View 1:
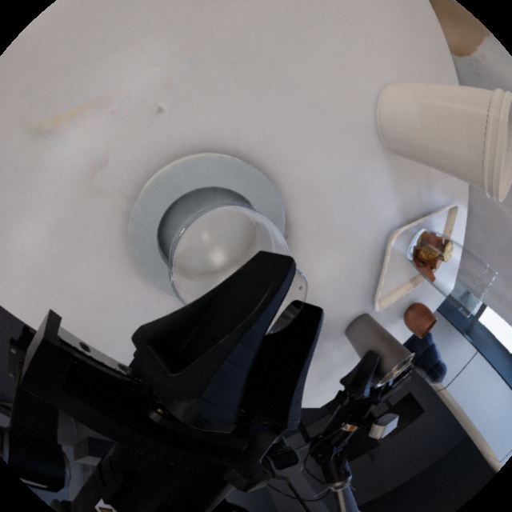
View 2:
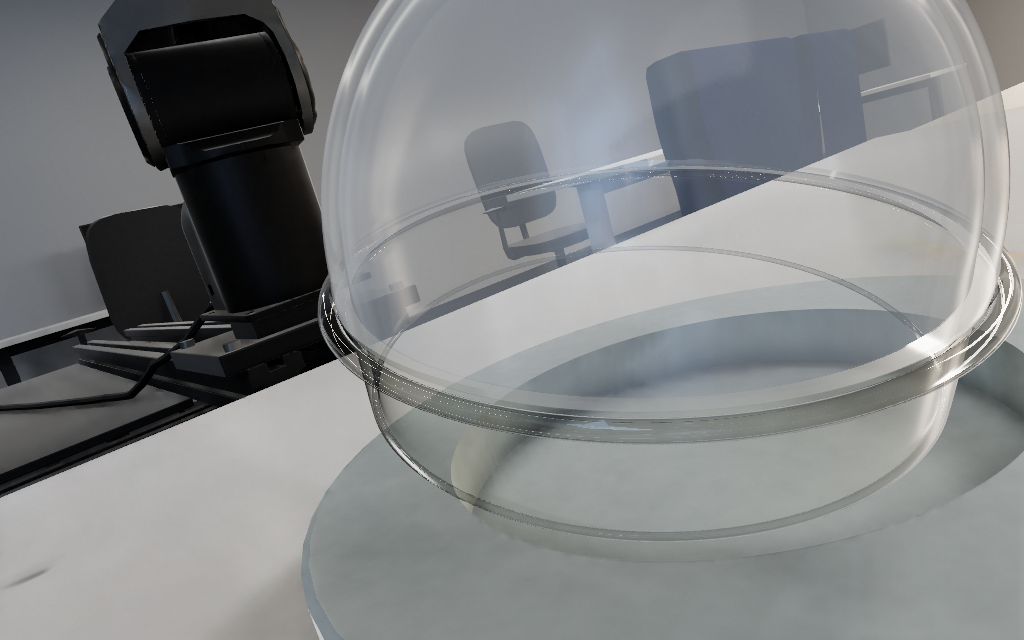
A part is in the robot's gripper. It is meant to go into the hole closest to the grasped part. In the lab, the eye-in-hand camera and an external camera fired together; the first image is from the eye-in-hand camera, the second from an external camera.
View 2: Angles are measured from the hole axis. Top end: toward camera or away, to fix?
away
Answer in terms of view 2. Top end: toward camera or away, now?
toward
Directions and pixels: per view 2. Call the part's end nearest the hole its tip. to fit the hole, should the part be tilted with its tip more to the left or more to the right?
right
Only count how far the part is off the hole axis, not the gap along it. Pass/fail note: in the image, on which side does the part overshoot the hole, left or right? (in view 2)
Left
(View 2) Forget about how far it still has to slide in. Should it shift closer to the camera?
No
